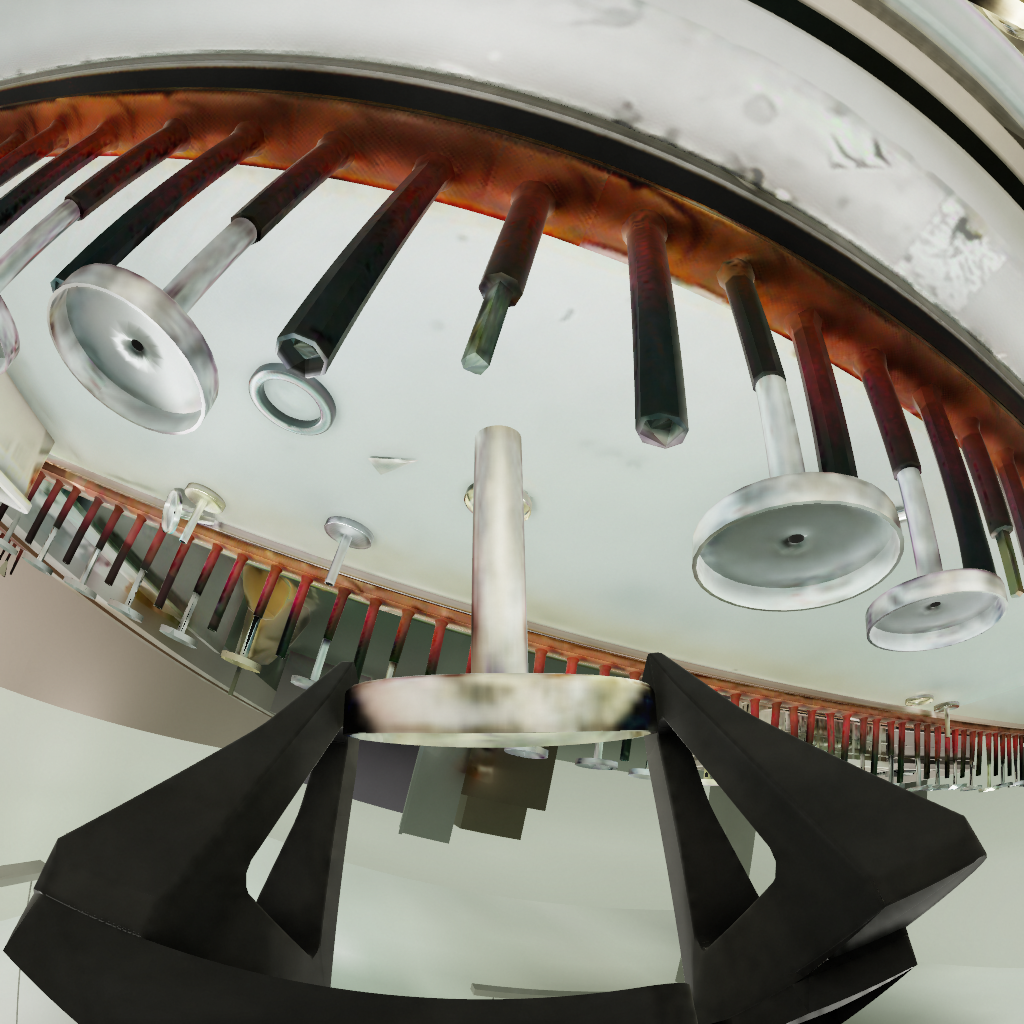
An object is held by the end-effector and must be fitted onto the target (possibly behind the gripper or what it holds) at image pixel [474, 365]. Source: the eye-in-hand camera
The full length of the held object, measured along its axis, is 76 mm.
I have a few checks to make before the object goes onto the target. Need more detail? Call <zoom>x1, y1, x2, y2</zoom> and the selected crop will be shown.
<zoom>420, 310, 650, 540</zoom>
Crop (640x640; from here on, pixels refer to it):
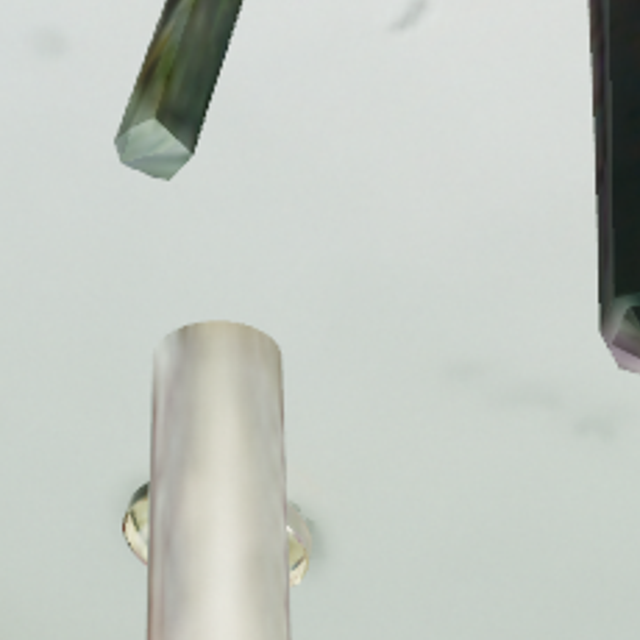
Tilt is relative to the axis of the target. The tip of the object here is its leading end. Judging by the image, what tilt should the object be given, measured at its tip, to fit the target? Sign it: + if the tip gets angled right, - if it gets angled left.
13°
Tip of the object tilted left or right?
Left
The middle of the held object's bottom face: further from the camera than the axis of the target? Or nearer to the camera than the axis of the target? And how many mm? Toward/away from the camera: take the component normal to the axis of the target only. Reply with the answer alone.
Nearer, 3.7 mm
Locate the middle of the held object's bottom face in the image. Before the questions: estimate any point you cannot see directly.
x=217, y=359
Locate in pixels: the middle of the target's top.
x=150, y=154
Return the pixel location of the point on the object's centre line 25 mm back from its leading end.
x=218, y=595
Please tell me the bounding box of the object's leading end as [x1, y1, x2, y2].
[152, 320, 281, 396]
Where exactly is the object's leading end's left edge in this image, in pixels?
x=153, y=351
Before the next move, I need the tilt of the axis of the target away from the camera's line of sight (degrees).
45 degrees
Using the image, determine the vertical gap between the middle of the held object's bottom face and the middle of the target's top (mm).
27.3 mm
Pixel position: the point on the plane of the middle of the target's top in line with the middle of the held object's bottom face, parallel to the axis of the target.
x=273, y=168
